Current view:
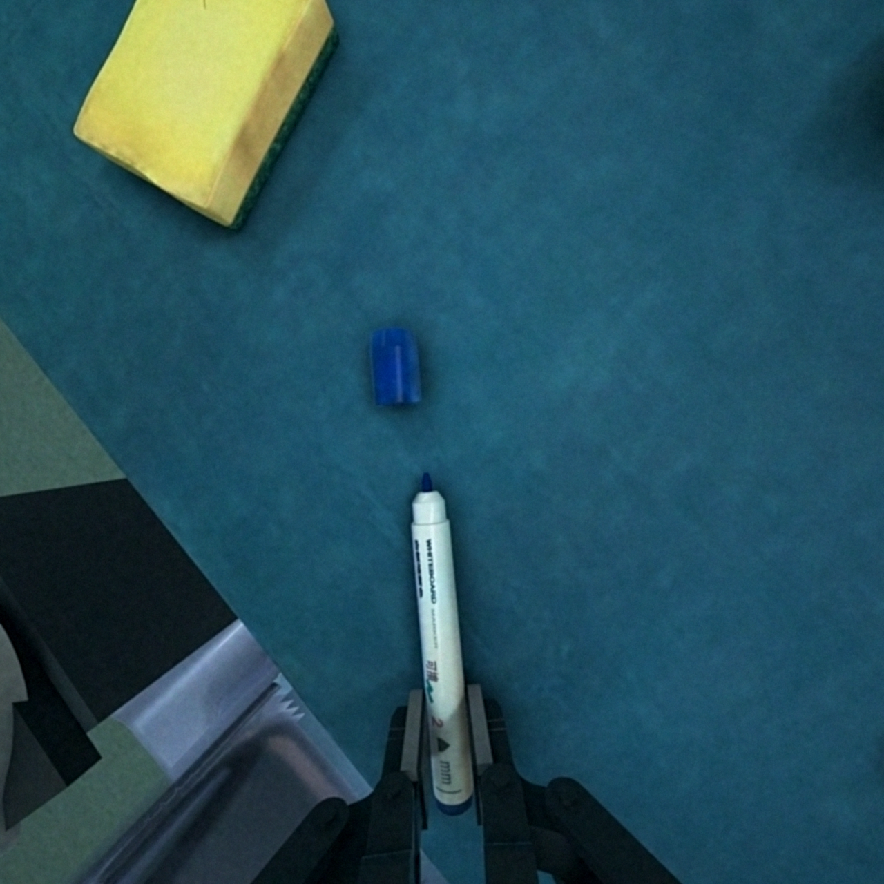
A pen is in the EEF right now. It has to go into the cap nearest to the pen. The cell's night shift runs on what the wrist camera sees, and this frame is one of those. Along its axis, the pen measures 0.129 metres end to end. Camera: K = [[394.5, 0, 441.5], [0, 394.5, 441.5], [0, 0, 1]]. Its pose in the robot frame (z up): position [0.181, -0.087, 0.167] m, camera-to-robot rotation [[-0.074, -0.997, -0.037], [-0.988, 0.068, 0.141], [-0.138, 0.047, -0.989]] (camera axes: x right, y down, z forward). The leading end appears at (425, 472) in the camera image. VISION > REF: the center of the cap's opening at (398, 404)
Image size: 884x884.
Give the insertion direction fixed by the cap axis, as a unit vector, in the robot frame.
[1.00, 0.00, 0.01]
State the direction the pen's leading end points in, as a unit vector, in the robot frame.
[0.99, 0.03, -0.10]
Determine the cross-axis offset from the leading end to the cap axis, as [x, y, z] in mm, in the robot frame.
[0.0, 8.9, 1.7]
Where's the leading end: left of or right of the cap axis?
right
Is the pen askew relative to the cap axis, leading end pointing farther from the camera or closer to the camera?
farther
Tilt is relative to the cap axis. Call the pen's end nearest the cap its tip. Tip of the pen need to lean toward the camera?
Yes
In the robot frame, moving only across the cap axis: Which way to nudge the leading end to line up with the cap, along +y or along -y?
+y
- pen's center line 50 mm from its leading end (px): (436, 595)
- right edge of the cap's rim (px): (415, 403)
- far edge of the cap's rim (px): (398, 405)
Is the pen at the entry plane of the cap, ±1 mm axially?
no
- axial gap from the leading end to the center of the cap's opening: 29 mm
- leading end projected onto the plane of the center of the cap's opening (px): (420, 402)
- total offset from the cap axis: 9 mm
